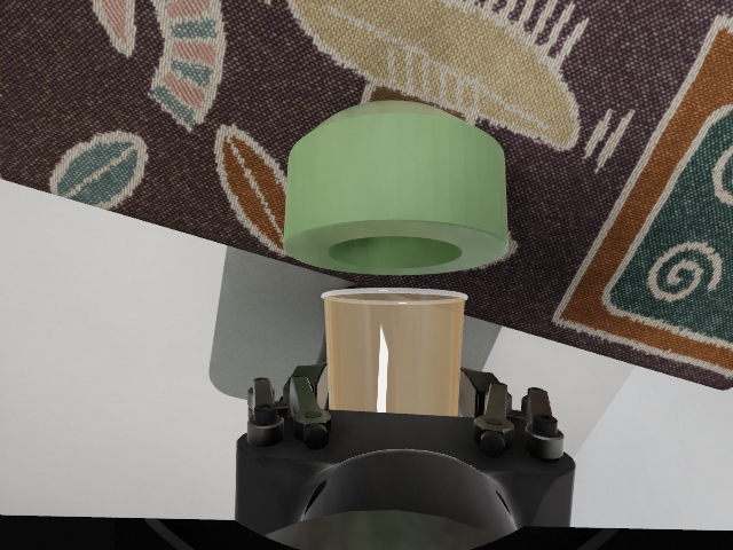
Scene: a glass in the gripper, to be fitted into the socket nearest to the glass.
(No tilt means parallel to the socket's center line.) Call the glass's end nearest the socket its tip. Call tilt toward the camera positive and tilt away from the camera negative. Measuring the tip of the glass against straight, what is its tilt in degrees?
+3°

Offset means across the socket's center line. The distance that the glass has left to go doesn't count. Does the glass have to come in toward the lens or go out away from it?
out

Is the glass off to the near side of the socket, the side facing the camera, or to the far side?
near

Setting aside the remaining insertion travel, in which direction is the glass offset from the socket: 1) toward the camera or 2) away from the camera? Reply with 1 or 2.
1
